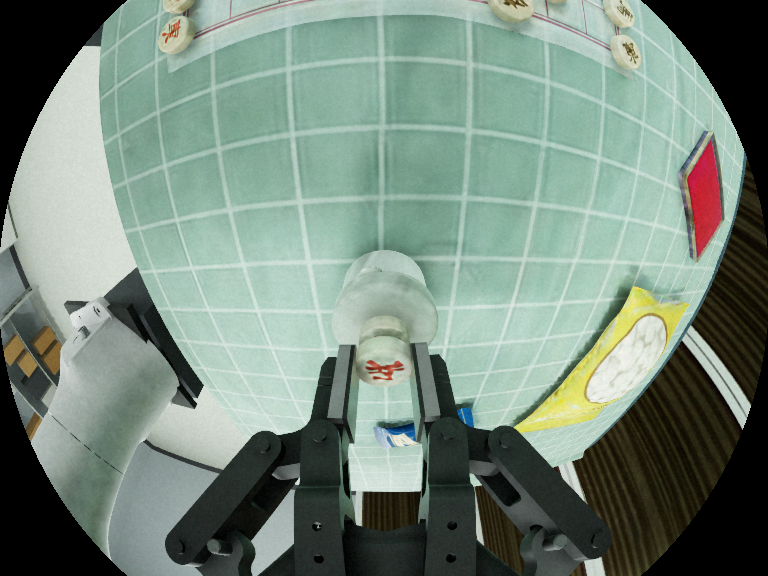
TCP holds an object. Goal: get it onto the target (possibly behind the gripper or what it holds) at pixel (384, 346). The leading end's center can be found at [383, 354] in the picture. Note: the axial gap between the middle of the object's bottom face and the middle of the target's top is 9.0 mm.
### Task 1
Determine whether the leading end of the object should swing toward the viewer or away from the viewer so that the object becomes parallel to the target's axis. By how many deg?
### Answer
1 deg away
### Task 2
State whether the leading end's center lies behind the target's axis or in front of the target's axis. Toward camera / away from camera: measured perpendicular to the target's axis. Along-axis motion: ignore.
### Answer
in front
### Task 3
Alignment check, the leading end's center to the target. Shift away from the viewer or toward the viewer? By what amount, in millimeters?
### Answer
4.5 mm away
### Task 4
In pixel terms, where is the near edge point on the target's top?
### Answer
[384, 327]
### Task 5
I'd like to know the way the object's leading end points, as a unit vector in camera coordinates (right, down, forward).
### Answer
[-0.01, -0.56, 0.83]
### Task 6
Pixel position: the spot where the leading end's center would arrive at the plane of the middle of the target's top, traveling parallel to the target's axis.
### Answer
[383, 340]
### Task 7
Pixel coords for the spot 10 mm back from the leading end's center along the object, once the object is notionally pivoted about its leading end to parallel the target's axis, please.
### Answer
[383, 371]
